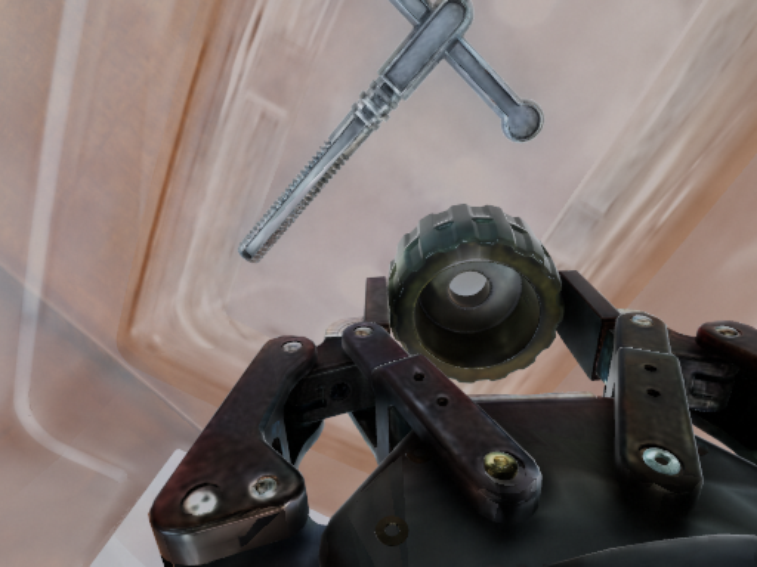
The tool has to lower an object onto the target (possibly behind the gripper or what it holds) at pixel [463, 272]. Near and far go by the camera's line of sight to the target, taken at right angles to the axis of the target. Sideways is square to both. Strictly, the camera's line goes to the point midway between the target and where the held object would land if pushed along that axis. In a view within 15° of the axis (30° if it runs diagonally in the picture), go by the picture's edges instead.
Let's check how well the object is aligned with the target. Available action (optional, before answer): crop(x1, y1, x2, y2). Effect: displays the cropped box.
crop(310, 130, 580, 400)
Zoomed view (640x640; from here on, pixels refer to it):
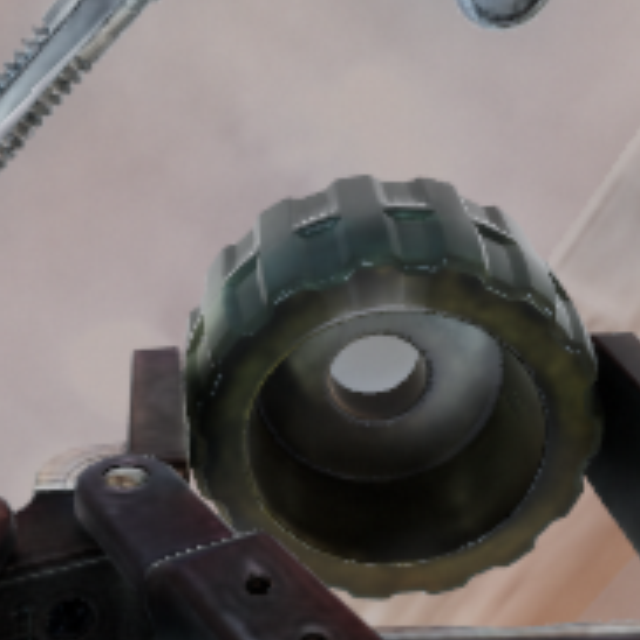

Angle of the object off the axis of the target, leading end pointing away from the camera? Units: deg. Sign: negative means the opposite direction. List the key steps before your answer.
If it were straight, the object would be seen about 23° from end-on
It's seen about 28° from end-on
Its tail end leans 28 - 23 = 5° farther from the camera, so its leading end points closer to the camera
Final answer: -5
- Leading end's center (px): (371, 349)
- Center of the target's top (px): (364, 336)
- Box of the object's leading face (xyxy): [186, 172, 563, 500]
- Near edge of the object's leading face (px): (315, 182)
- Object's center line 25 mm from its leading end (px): (389, 428)
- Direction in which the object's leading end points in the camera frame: [0.06, -0.47, 0.88]
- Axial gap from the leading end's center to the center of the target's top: 6.6 mm
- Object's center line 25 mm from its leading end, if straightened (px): (392, 414)
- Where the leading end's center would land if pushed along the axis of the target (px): (366, 335)
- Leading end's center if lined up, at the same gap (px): (369, 351)
